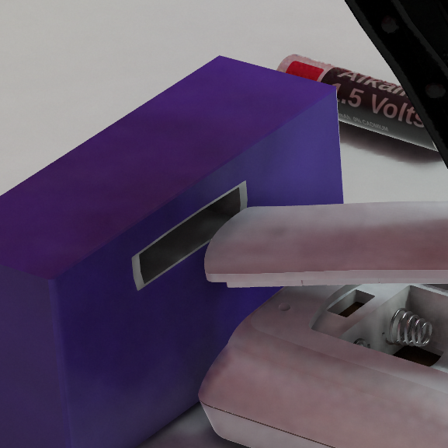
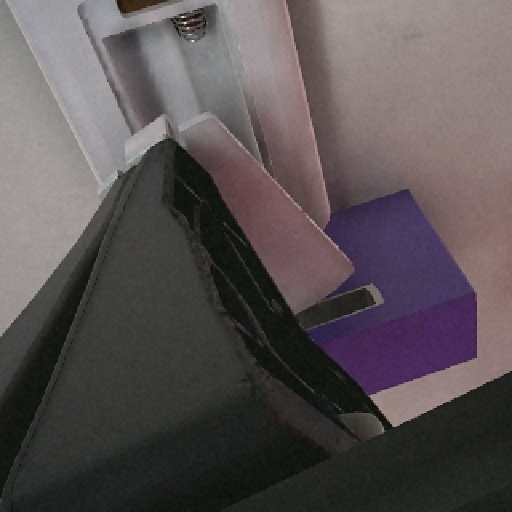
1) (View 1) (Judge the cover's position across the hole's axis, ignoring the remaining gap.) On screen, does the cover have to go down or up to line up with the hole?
Up
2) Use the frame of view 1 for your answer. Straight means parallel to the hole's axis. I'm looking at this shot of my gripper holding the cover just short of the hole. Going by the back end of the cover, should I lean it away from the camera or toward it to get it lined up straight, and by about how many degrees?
Toward the camera, 14°
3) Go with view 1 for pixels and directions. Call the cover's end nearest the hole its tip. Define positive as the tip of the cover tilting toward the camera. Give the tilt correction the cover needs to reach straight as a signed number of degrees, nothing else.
-14
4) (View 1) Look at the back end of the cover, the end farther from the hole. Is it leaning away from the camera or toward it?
Away
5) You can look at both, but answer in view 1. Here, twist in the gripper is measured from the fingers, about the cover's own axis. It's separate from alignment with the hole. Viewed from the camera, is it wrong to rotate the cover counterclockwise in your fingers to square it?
Yes
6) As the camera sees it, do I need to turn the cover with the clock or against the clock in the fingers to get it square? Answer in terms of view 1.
with
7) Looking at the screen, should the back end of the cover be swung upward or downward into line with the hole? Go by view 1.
downward
